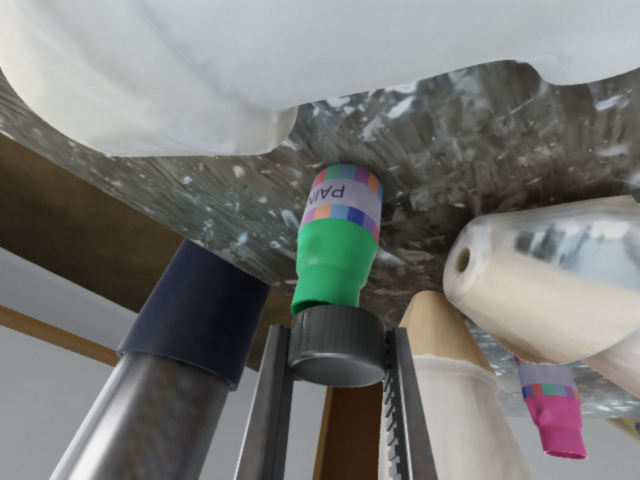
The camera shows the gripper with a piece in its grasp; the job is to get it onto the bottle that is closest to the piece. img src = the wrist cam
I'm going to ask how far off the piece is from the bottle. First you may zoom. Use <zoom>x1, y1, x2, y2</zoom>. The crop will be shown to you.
<zoom>260, 200, 460, 400</zoom>
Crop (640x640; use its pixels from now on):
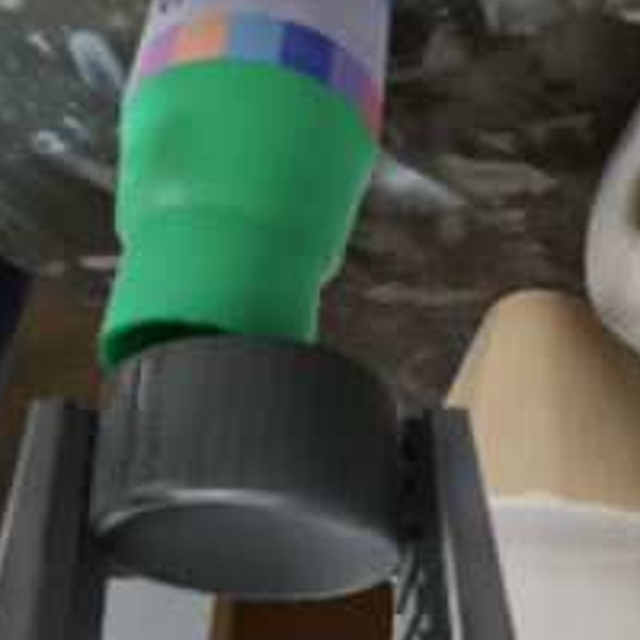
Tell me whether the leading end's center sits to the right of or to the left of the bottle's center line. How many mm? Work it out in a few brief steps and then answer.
Leading end at [250, 405], bottle at [201, 371]
Gap along the axis ≈ 6.5 mm
Pushed straight on, it lands at [257, 356]
Its miss has a component of 52.8 px right
Scale that way ≈ 7.87 px/mm
Offset = 52.8 / 7.87 = 6.7 mm
So: Right, 6.7 mm
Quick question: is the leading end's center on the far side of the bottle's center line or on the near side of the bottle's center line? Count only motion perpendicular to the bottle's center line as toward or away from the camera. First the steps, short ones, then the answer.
Leading end at [250, 405], bottle at [201, 371]
Gap along the axis ≈ 6.5 mm
Pushed straight on, it lands at [257, 356]
Its miss has a component of 26.0 px to the near side
Scale that way ≈ 3.47 px/mm
Offset = 26.0 / 3.47 = 7.5 mm
So: Near side
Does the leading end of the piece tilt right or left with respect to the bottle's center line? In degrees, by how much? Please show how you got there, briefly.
Leading end at [250, 405]
10 mm back along its center line: [247, 488]
If it were straight, that would be at [237, 487]
The difference has a component of 9.8 px right
At about 8.85 px/mm, that's 9.8 / 8.85 = 1.1 mm
Its tail end leans asin(1.1 / 10) = 6° that way, so its leading end points left
So: Left, 6 degrees
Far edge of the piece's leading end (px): [237, 461]
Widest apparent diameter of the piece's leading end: 298 px
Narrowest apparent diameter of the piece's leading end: 128 px
